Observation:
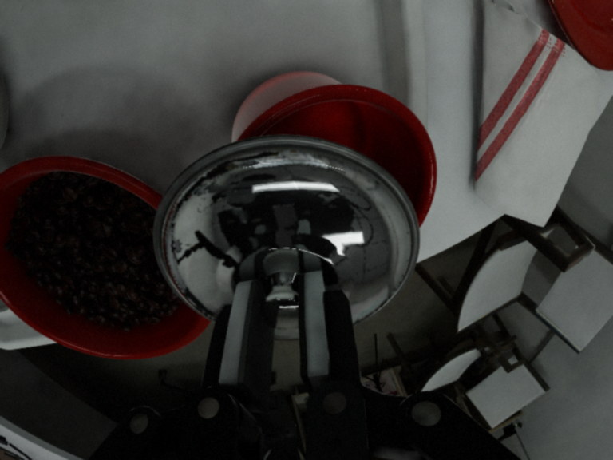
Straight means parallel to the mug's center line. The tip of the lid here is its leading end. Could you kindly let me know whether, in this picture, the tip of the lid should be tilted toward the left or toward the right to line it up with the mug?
The tip should be tilted toward the left.

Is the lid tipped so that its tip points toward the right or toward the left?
Its tip points toward the right.

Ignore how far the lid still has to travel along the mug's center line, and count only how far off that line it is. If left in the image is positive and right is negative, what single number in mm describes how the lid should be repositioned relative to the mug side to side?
-25 mm

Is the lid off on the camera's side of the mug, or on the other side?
the other side
